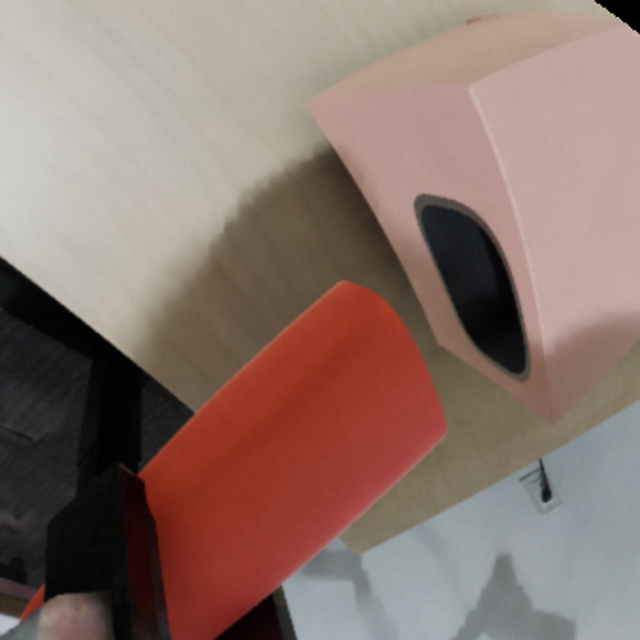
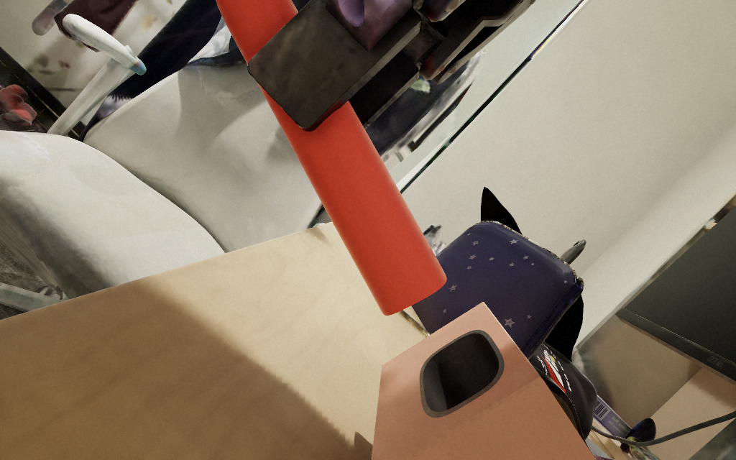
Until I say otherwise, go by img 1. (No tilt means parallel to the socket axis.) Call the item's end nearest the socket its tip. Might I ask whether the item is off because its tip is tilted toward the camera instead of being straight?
No
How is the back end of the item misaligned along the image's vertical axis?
Tilted down
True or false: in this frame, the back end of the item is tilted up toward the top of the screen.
False
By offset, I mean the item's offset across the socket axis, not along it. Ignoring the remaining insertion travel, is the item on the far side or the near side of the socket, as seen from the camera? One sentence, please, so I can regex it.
It is on the near side.
